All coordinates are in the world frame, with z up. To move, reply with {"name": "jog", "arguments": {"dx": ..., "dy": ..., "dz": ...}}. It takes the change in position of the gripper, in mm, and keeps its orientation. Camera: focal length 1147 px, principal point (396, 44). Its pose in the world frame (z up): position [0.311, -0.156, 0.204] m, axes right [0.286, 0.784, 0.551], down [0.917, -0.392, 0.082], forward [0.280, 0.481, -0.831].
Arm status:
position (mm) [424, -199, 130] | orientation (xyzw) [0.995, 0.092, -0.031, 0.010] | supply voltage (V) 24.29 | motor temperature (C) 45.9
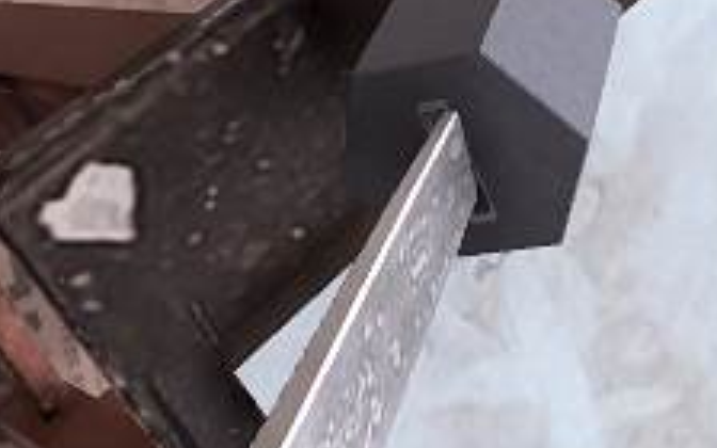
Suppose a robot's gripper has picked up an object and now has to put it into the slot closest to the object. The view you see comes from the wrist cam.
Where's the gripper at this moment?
[424, -199, 130]
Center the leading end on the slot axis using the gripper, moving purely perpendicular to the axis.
{"name": "jog", "arguments": {"dx": 5, "dy": -1, "dz": -3}}
